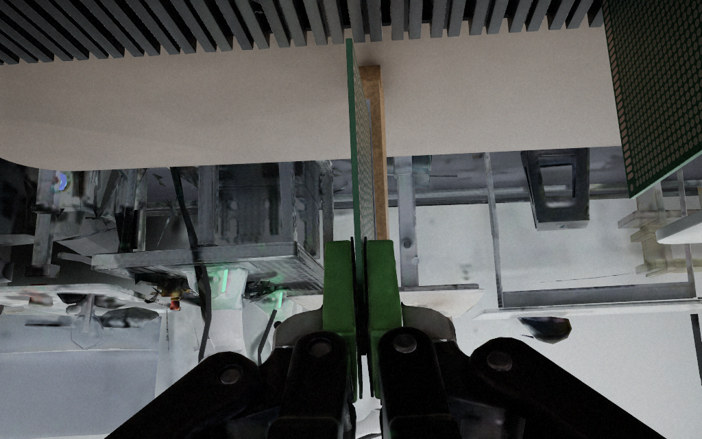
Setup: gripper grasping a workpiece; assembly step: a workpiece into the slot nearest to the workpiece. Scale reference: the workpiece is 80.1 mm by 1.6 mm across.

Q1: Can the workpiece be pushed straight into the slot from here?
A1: No. Swing the workpiece's tail end 3° toward the bottom of the picture, pivoting on its leading end. Shift the workpiece 4 mm toward the bottom of the picture. Then slide it straight in.
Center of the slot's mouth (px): [370, 209]
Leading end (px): [371, 202]
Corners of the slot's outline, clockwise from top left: [361, 121], [369, 121], [378, 296], [370, 296]
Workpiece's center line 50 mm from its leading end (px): [366, 201]
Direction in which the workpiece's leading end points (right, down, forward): [0.07, -0.02, 1.00]
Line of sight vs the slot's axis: 4°
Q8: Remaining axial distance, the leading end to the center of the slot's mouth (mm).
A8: Hard to tell from nearly end-on: probably 0 to 24 mm. A side view would help.
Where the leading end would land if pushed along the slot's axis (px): [371, 201]
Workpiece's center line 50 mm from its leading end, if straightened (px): [366, 208]
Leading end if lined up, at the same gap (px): [369, 210]
